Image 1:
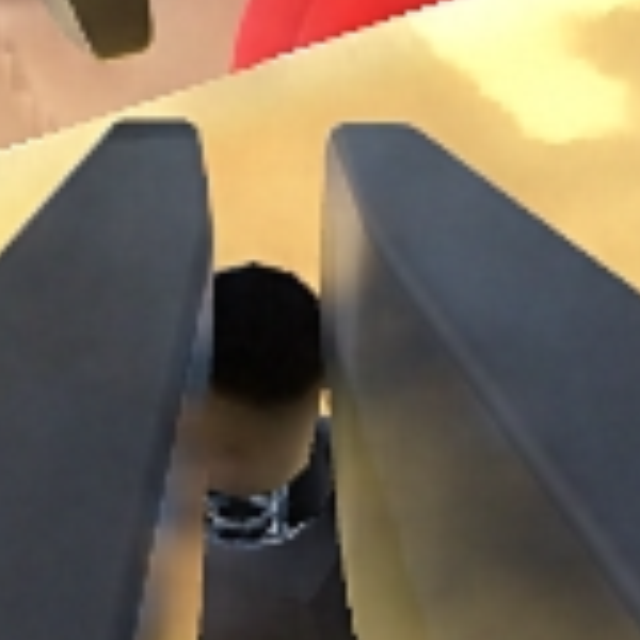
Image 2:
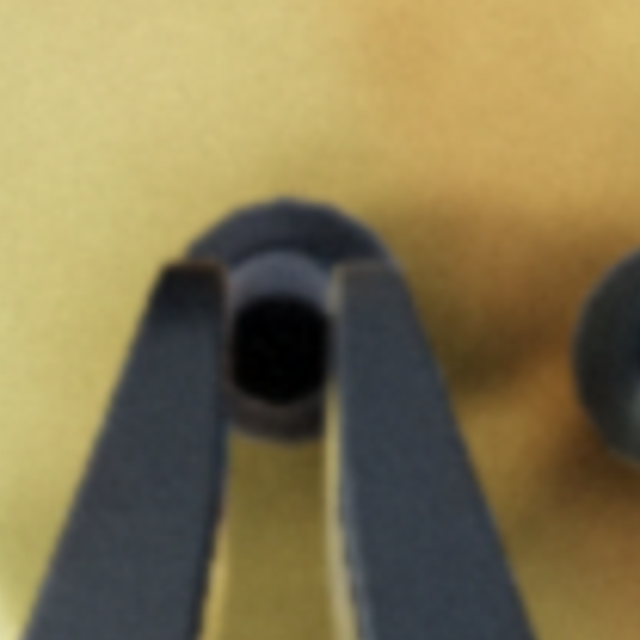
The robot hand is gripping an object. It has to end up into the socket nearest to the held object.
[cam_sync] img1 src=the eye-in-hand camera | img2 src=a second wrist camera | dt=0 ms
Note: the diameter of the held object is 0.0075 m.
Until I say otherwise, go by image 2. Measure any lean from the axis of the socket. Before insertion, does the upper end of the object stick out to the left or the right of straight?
right
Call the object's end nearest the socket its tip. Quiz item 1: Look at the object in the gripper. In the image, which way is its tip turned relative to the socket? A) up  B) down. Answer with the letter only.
A
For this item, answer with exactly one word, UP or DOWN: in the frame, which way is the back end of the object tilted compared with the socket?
DOWN
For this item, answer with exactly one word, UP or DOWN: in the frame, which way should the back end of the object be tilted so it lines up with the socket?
UP
